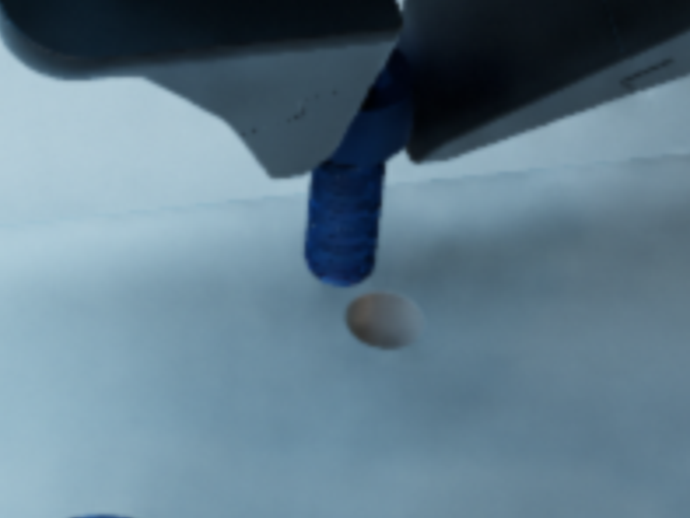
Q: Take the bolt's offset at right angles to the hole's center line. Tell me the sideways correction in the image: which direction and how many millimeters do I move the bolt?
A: Right, 5.9 mm
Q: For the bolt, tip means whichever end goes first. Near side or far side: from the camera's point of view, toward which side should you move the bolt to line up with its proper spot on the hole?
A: Far side
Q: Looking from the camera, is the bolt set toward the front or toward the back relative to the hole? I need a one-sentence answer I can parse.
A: It is set toward the front.
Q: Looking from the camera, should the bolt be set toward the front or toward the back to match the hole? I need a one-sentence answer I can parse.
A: It should be set toward the back.
